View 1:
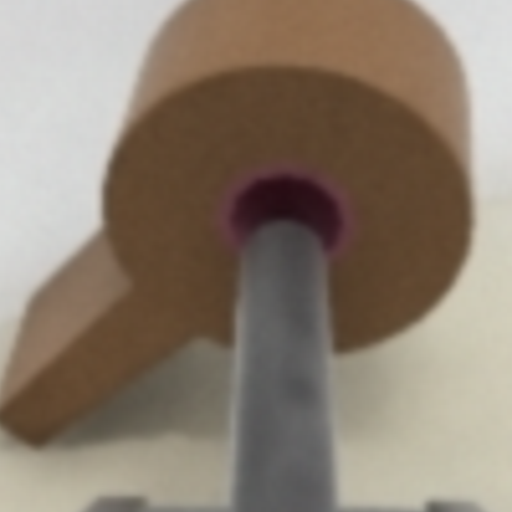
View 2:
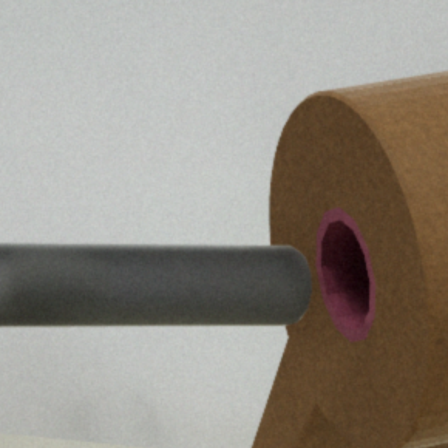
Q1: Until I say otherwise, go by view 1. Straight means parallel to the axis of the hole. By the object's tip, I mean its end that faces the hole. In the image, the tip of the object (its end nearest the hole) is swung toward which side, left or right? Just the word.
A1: left
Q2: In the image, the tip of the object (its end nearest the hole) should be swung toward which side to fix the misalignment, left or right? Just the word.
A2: right
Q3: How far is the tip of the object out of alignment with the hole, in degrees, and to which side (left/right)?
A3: 3 degrees, left
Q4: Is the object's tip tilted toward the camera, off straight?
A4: No.
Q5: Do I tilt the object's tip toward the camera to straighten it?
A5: Yes.
